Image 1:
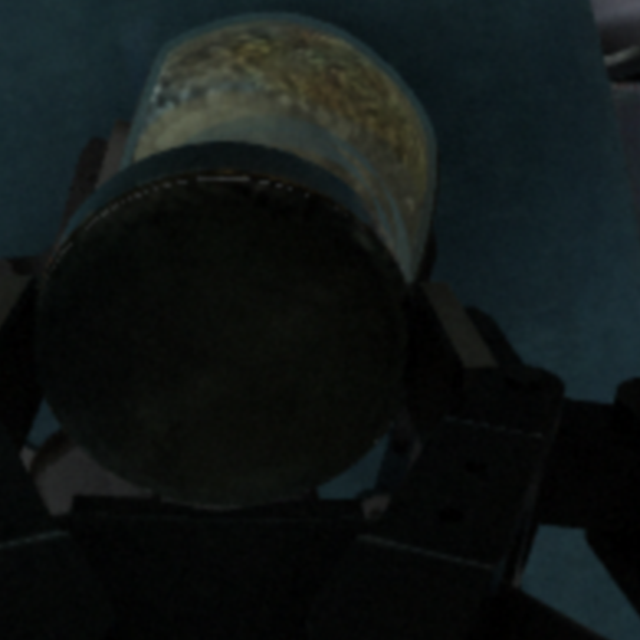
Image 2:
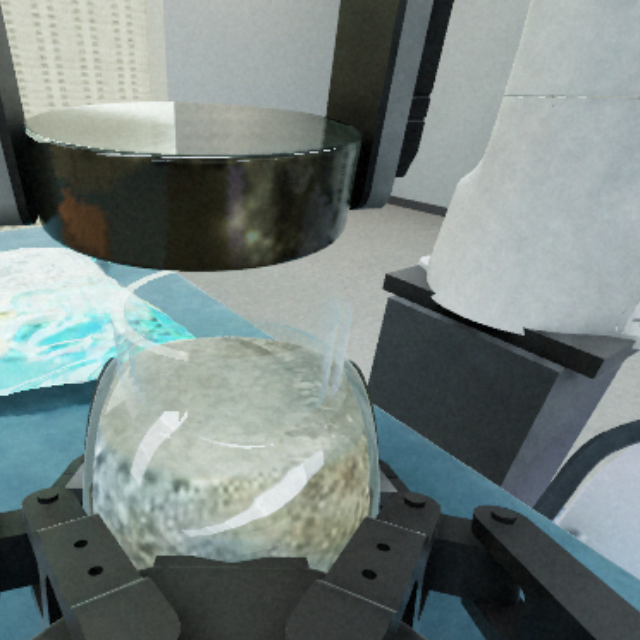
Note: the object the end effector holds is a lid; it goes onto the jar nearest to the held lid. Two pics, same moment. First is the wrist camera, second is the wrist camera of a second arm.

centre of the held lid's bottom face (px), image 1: (225, 311)
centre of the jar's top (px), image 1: (267, 272)
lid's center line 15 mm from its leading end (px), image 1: (224, 352)
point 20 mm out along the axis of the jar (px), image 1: (271, 309)
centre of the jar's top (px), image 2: (231, 302)
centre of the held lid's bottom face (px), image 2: (196, 210)
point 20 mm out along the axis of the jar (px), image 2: (233, 221)
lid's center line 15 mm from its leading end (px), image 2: (195, 134)
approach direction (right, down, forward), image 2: [-0.02, 0.84, 0.55]
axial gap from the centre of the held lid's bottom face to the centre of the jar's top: 22.7 mm
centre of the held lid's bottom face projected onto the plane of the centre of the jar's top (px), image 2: (198, 304)
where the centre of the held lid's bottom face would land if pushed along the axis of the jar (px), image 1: (227, 269)

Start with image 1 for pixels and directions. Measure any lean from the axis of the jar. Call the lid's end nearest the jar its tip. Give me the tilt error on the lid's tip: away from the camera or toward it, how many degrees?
Toward the camera, 5°

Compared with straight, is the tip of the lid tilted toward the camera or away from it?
The tip is tilted 5° toward the camera.

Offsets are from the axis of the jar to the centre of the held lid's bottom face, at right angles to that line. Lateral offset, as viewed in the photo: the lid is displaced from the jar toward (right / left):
Left

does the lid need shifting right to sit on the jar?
yes

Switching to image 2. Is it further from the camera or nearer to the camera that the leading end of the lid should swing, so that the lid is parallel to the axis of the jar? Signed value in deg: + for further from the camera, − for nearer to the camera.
-5

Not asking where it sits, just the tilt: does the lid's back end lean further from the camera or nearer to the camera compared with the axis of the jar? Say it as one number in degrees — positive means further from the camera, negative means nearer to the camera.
-5

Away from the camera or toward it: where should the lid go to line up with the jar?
Away from it
